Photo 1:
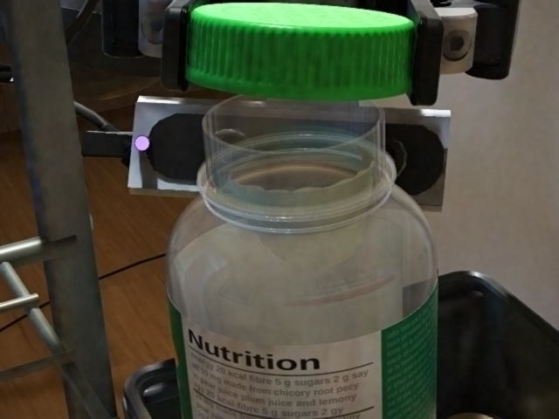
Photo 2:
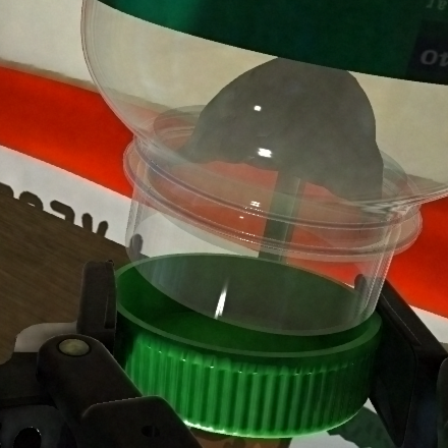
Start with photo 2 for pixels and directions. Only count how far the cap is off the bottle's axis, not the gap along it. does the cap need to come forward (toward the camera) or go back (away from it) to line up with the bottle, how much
forward, 9.5 mm
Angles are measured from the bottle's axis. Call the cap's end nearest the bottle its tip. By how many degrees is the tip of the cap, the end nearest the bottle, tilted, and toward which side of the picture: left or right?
8° to the left
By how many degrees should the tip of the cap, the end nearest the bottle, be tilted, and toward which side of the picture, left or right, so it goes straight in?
8° to the right
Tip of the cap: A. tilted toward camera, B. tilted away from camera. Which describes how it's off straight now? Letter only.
B
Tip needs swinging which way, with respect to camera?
Toward the camera.
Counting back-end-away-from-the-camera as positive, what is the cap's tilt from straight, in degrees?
-10 degrees
